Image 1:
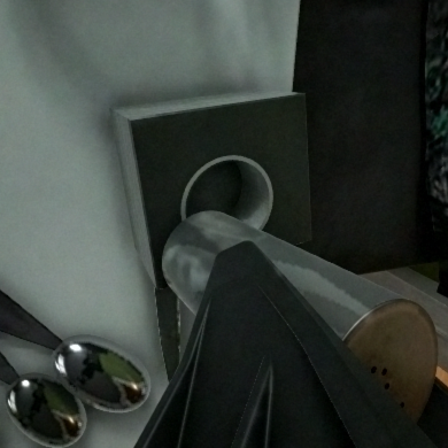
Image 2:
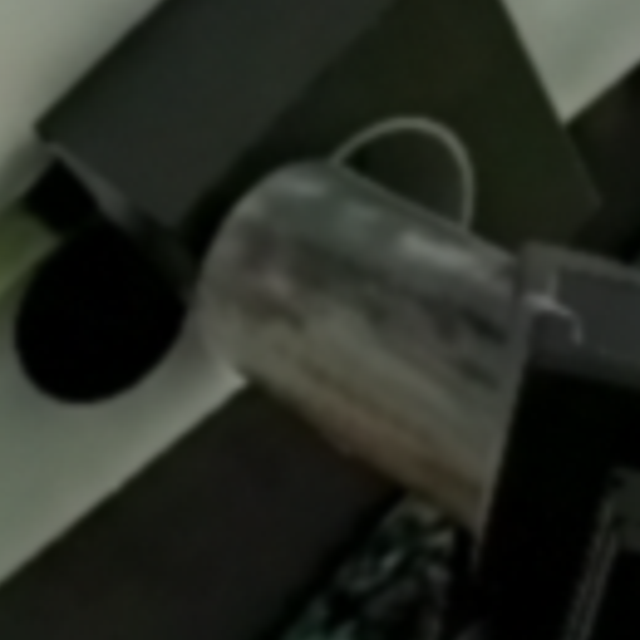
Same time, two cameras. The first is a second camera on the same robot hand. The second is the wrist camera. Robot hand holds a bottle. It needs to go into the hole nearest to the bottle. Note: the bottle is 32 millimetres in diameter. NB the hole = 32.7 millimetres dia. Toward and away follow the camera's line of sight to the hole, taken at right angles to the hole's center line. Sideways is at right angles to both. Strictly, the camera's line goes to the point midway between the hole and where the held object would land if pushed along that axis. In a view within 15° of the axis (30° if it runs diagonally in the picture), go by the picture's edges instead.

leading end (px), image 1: [206, 255]
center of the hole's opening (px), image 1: [229, 204]
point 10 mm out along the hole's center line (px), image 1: [241, 213]
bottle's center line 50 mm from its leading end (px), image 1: [291, 317]
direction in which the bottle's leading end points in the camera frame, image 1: [-0.51, -0.12, 0.85]
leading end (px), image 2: [286, 267]
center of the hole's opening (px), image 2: [382, 231]
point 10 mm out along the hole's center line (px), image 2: [425, 260]
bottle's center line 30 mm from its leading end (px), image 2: [443, 361]
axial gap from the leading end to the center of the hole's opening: 0.26 cm
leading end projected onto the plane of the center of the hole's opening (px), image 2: [275, 259]
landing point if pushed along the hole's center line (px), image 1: [203, 252]

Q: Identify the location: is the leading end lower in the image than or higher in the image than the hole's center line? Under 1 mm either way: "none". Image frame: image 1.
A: lower

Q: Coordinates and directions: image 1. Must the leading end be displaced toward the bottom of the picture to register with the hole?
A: no

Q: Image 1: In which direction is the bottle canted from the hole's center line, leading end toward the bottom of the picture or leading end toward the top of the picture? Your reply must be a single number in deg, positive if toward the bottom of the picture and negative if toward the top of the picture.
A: 6

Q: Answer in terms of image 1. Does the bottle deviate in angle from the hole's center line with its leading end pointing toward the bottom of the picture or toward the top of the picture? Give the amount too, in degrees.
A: down, 6 degrees

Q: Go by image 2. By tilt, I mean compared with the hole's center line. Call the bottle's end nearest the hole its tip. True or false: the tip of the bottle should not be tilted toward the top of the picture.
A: False

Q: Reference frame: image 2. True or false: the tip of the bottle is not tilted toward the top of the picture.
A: True

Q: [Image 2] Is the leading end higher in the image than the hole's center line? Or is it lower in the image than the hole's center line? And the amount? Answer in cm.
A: lower, 1.19 cm

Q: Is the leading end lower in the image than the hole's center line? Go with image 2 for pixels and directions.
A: yes

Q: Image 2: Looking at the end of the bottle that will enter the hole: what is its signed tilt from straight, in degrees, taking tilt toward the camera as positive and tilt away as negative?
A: 5°

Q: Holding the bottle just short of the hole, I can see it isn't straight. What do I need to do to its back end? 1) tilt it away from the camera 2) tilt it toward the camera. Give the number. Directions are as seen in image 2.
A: 2
